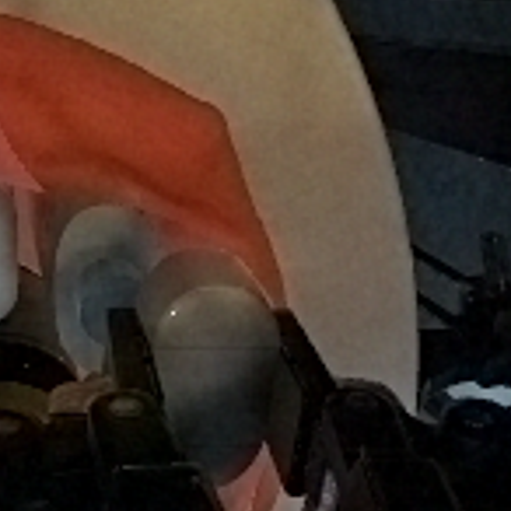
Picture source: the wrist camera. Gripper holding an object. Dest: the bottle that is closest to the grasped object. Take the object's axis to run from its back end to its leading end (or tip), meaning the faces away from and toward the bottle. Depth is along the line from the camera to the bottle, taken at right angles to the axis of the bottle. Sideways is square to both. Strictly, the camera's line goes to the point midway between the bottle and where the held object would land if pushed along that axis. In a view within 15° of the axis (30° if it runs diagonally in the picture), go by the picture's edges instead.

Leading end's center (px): x=192, y=349
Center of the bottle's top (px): x=118, y=312
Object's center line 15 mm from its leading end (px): x=205, y=383
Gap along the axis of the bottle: 24.5 mm
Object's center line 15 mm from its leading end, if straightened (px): x=211, y=380
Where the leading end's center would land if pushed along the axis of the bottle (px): x=168, y=307
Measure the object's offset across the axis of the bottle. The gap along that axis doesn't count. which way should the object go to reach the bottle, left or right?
left
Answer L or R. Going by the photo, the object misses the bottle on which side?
R
